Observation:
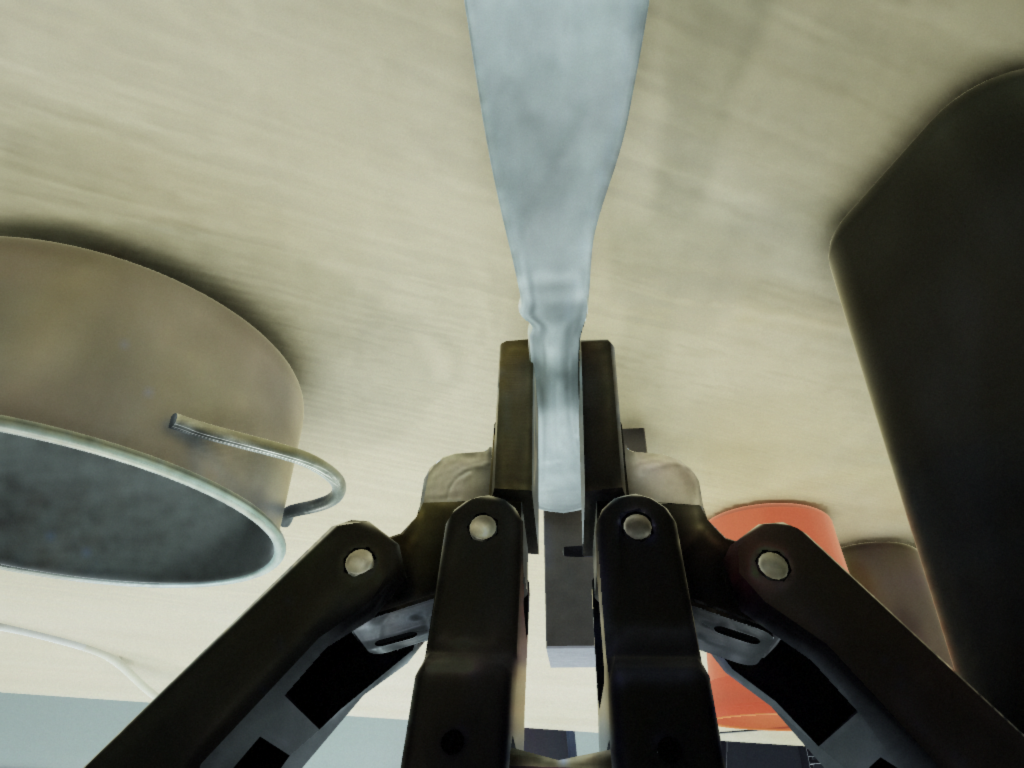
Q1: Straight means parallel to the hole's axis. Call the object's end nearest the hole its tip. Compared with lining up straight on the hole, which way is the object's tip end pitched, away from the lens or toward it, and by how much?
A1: Away from the lens, 3°
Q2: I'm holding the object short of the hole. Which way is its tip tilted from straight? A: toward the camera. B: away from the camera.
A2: B
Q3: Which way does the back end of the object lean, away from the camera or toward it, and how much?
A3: Toward the camera, 3 degrees.
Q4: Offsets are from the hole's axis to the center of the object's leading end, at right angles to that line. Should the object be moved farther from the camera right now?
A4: No
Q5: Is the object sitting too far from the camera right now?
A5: Yes
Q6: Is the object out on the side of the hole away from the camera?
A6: Yes
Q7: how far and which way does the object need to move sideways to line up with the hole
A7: 10.4 mm right
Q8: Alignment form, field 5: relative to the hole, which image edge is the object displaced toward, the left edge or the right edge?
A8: Left edge
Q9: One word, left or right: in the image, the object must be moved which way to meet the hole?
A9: right
